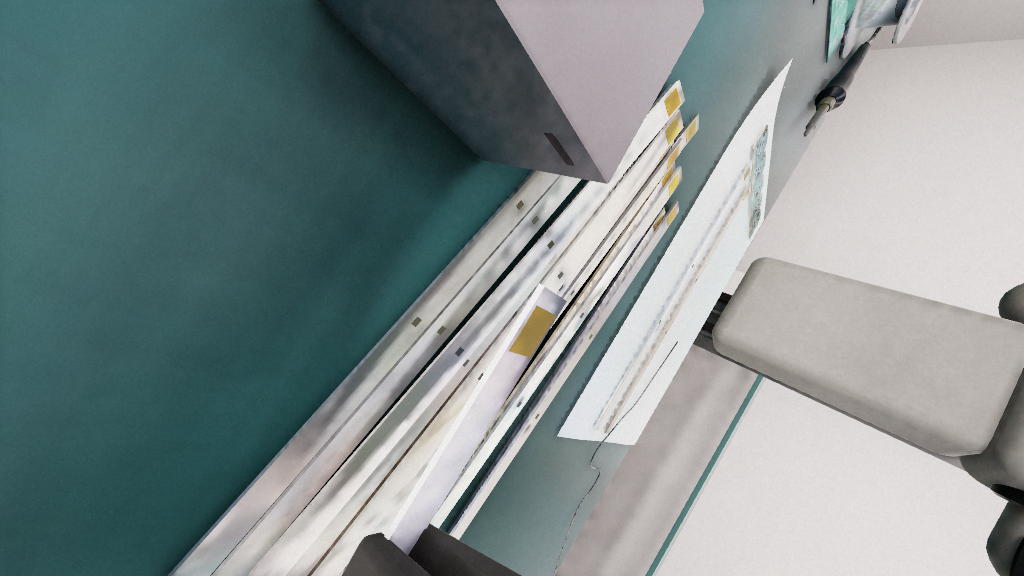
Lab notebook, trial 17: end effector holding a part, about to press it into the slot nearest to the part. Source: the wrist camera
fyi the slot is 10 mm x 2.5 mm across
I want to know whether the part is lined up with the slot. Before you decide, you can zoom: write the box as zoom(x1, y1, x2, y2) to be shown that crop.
zoom(390, 90, 780, 480)
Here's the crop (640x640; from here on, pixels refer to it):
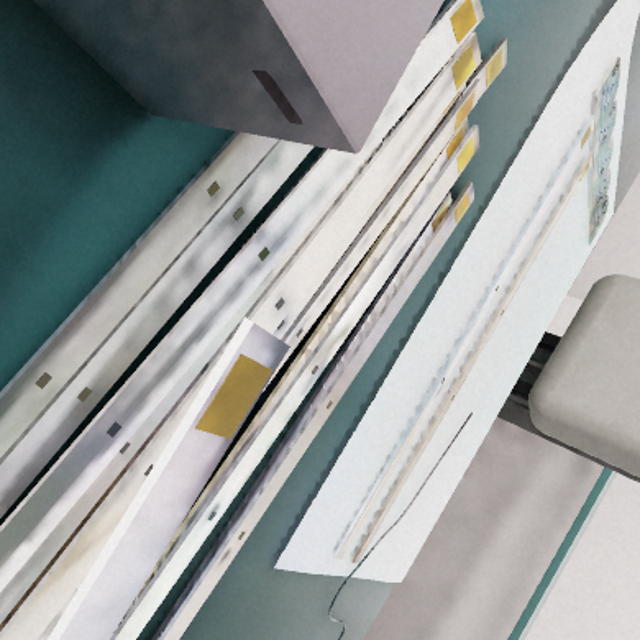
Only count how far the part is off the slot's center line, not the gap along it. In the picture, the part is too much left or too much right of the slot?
Too much right
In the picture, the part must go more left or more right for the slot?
More left
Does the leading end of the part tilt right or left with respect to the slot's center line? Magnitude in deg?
2° right
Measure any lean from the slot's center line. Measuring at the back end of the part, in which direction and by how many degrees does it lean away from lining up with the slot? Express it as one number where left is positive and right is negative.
+2°
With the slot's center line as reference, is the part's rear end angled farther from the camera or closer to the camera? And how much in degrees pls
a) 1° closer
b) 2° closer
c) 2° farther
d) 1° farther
c
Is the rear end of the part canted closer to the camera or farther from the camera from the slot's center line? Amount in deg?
2° farther
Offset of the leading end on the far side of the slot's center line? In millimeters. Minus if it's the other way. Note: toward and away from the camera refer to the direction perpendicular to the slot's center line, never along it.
-3.8
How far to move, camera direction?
3.8 mm away from the camera.
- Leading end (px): (269, 332)
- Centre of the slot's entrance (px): (279, 98)
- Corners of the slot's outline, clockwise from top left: (251, 69), (267, 71), (305, 125), (289, 122)
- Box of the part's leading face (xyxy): [245, 317, 290, 346]
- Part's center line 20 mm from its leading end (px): (176, 482)
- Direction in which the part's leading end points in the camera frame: [0.52, -0.85, -0.03]
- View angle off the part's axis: 89°
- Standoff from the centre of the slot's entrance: 25.4 mm
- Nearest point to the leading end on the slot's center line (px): (176, 283)
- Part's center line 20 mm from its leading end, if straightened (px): (182, 488)
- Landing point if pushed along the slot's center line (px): (378, 135)
